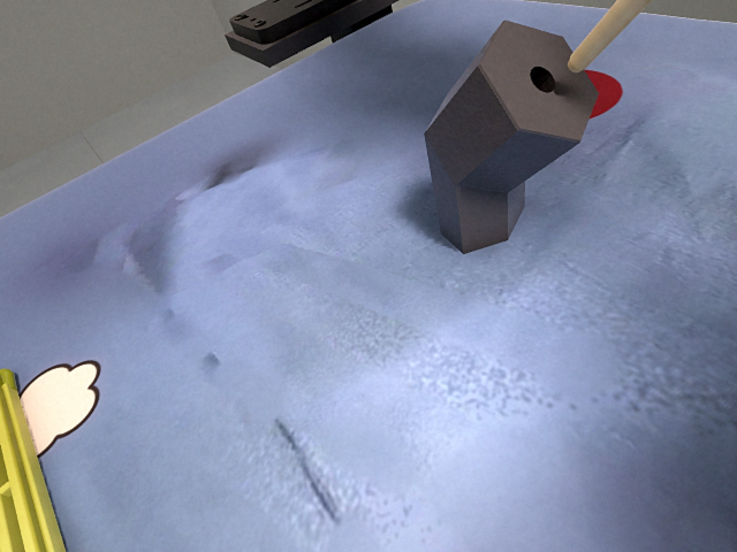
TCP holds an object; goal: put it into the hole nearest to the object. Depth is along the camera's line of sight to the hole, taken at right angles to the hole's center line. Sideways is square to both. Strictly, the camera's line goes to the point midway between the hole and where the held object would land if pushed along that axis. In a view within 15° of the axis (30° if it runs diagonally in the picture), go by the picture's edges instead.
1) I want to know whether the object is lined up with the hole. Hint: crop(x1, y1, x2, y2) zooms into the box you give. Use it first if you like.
crop(470, 20, 610, 160)
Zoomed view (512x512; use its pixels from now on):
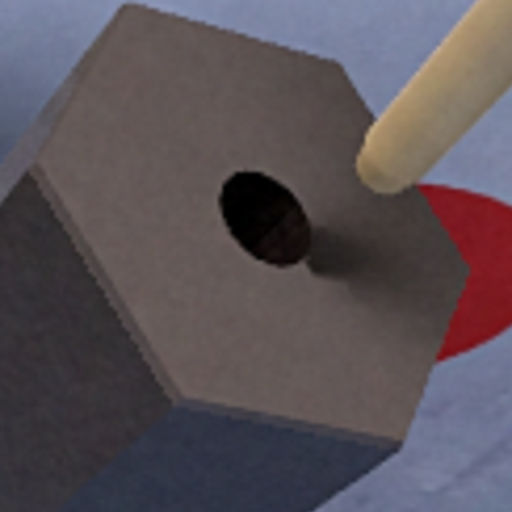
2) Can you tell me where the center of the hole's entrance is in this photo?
(266, 218)
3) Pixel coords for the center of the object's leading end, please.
(377, 174)
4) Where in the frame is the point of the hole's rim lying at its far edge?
(292, 193)
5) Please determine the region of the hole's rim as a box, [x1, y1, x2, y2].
[219, 171, 311, 266]
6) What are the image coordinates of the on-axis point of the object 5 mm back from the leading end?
(444, 100)
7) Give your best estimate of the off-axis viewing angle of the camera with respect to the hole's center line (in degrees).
55
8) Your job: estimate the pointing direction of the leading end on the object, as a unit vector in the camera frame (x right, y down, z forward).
[-0.27, 0.33, 0.91]
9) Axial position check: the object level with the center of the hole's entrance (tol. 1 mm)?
No
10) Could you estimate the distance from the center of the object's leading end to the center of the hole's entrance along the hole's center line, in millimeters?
5.6
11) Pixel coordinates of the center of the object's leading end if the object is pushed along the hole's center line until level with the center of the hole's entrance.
(306, 240)
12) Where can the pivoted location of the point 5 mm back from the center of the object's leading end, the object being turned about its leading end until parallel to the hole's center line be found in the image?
(449, 108)
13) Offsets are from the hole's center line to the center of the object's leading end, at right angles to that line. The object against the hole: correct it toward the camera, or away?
toward the camera
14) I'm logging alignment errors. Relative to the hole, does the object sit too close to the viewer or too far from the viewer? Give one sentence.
It sits too far from the viewer.
